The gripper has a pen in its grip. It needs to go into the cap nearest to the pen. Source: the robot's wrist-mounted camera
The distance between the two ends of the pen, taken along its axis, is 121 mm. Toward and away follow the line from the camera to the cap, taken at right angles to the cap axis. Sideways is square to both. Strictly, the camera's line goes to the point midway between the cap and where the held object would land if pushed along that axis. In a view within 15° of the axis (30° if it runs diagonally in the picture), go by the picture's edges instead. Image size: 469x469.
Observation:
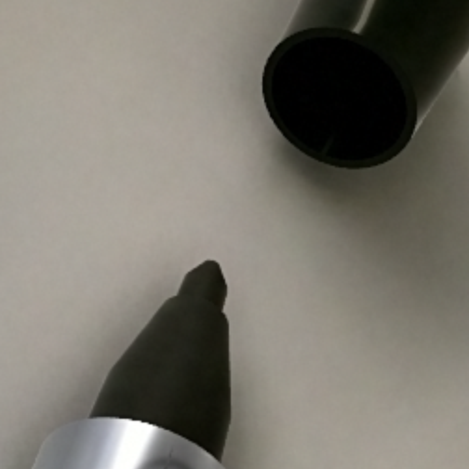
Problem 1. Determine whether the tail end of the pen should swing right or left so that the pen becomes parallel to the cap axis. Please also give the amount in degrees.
Left, 10.8 degrees
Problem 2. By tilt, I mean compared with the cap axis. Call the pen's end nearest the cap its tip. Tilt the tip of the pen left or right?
Right
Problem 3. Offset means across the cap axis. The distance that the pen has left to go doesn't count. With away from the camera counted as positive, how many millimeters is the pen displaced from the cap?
4 mm
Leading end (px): (212, 264)
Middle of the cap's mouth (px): (337, 100)
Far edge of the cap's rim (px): (307, 146)
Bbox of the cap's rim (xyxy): [271, 36, 406, 159]
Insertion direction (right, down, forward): [0.43, -0.65, 0.63]
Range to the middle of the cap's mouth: 12.2 cm
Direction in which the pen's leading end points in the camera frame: [0.25, -0.71, 0.65]
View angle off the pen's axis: 46.2 degrees
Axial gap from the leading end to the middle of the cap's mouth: 23 mm
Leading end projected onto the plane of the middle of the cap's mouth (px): (308, 118)
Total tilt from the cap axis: 11.1 degrees
